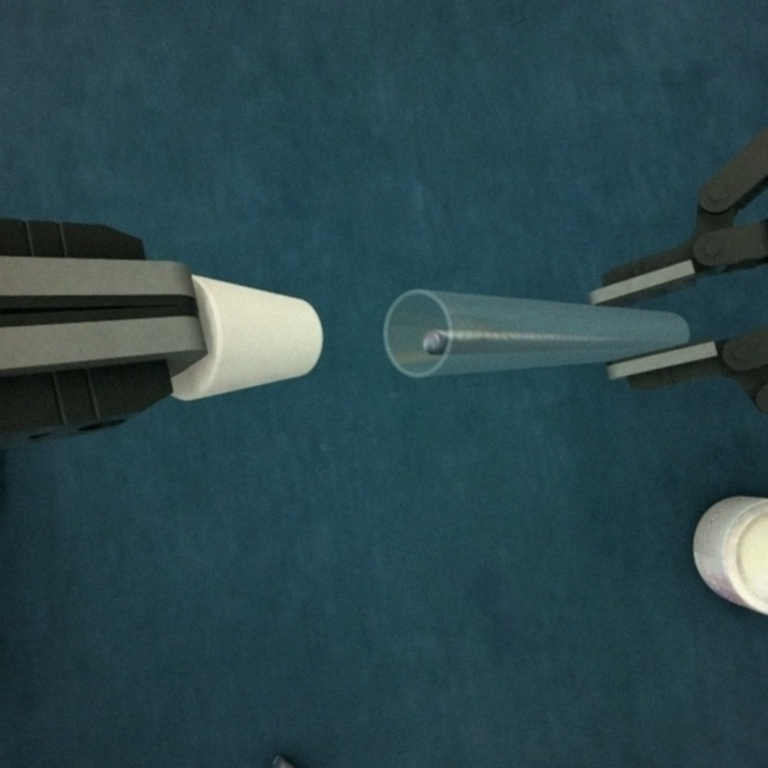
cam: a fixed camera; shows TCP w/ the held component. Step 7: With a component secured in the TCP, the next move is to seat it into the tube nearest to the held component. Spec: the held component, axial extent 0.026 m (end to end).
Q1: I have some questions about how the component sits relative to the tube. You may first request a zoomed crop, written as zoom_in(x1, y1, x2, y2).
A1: zoom_in(110, 210, 460, 560)
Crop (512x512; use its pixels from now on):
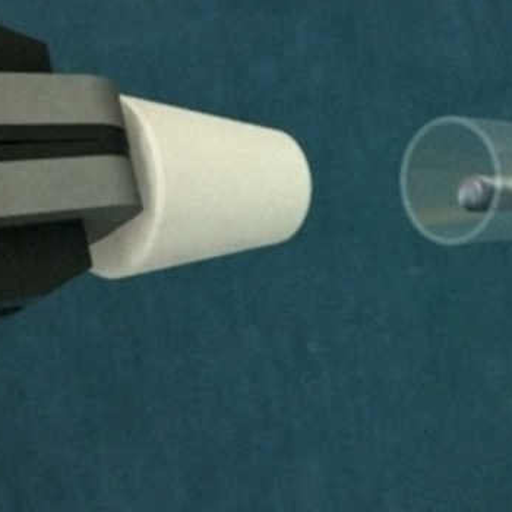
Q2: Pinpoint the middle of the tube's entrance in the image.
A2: (446, 180)
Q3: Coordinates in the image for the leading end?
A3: (274, 186)
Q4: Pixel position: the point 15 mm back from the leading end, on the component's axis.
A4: (182, 186)
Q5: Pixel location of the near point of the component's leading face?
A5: (314, 186)
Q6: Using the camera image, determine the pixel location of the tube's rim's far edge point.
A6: (403, 181)
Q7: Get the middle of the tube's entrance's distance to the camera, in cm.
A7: 14.5 cm
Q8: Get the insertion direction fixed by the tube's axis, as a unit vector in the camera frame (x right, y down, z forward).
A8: [0.66, -0.06, 0.75]
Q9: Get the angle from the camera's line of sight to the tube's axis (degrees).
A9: 38
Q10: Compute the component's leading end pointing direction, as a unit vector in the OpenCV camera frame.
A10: [0.64, -0.06, 0.77]
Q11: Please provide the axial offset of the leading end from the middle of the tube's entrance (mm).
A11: 35
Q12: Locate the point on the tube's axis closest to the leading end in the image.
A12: (284, 181)
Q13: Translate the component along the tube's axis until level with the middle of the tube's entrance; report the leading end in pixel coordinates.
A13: (437, 185)
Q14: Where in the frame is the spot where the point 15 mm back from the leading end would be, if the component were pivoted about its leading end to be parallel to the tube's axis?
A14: (181, 187)
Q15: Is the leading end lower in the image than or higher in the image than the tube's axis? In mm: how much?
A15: 1 mm lower
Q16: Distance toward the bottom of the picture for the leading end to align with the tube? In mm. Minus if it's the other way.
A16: -1
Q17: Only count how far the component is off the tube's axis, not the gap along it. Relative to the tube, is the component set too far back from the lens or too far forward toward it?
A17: Too far back from the lens, 2 mm.
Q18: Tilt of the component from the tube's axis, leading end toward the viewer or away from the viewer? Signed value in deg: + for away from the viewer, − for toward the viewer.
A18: 1
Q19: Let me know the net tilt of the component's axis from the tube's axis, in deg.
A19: 1
